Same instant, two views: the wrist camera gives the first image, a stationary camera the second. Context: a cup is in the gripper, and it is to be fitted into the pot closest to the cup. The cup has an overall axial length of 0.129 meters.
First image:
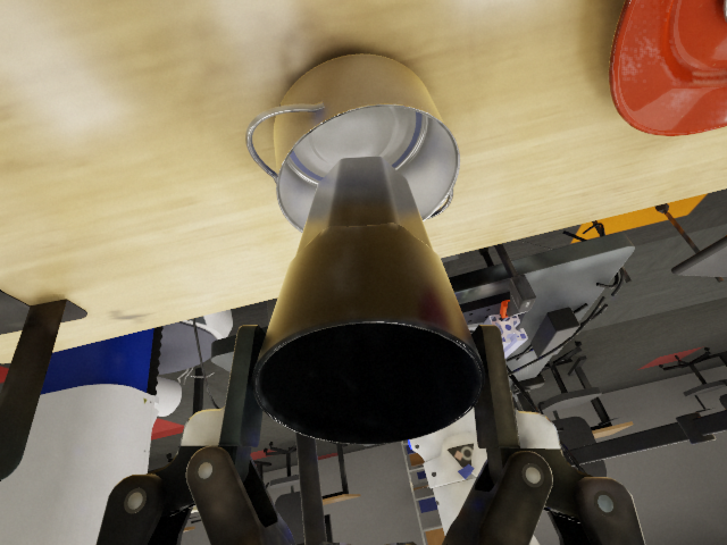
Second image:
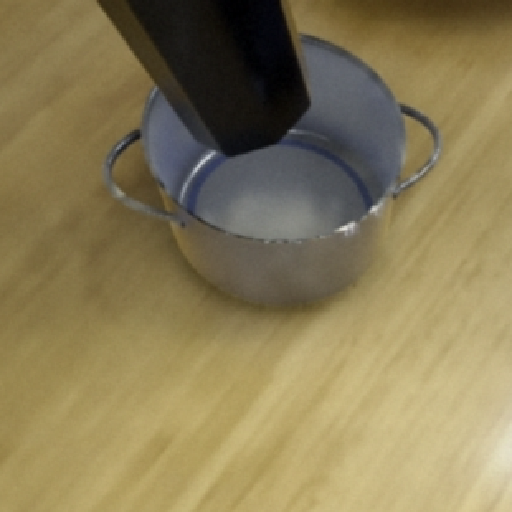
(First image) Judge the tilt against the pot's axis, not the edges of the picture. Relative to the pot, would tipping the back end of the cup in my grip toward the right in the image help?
Yes

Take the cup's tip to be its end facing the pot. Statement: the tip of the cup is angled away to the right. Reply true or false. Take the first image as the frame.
true
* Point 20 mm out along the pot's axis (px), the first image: [377, 212]
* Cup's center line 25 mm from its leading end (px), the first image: [363, 221]

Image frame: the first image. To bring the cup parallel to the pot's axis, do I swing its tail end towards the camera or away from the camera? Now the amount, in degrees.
18° away

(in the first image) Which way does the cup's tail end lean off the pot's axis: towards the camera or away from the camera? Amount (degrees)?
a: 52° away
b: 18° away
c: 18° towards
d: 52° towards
c

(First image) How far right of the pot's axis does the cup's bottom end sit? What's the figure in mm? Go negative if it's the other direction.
-5.6
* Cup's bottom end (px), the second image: [252, 106]
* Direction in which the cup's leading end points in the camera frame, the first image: [-0.02, -0.66, 0.75]
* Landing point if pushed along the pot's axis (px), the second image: [254, 130]
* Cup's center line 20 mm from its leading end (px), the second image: [231, 62]
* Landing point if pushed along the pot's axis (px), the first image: [359, 182]
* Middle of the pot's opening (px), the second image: [276, 130]

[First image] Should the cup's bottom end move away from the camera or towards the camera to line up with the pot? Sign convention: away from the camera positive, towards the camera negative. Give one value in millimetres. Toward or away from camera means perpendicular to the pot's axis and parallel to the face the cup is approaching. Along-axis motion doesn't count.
8.0

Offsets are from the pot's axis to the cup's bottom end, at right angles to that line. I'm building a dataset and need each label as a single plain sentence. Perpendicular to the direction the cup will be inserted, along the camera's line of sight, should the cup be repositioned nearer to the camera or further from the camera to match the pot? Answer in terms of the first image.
It should be repositioned further from the camera.
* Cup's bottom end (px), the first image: [363, 197]
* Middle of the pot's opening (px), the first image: [370, 189]
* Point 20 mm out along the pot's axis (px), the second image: [274, 91]
